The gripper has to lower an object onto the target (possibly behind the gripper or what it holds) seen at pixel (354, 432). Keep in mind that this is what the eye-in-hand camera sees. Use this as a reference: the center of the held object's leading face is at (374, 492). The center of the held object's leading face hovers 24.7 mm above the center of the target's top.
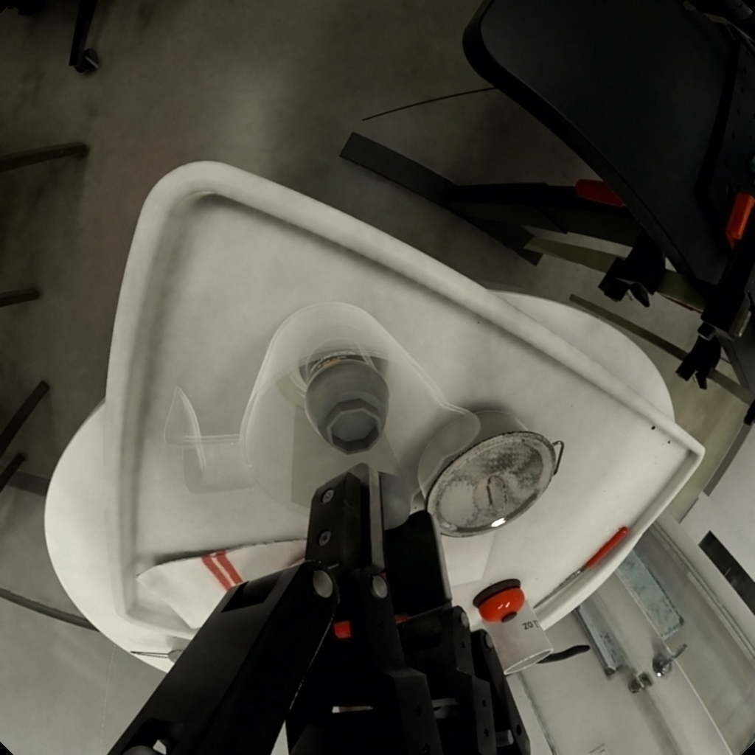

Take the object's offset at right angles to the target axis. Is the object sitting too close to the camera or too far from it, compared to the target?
Too far
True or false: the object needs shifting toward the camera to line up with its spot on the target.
True
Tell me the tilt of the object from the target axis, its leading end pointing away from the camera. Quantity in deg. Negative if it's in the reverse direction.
-10.6
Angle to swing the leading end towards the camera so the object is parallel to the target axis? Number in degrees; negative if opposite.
-10.6
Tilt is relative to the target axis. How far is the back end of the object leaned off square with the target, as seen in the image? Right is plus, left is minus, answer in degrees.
-19.5°
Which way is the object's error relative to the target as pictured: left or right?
Right
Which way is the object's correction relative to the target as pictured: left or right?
Left
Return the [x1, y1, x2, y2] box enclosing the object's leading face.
[334, 470, 413, 511]
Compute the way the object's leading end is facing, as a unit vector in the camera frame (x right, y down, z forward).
[0.11, -0.66, 0.75]
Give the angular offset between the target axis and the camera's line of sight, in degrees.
37.2
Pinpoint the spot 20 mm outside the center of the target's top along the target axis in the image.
(363, 464)
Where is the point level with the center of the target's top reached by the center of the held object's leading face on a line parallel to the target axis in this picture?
(362, 451)
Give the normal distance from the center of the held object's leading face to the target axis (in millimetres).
11.3
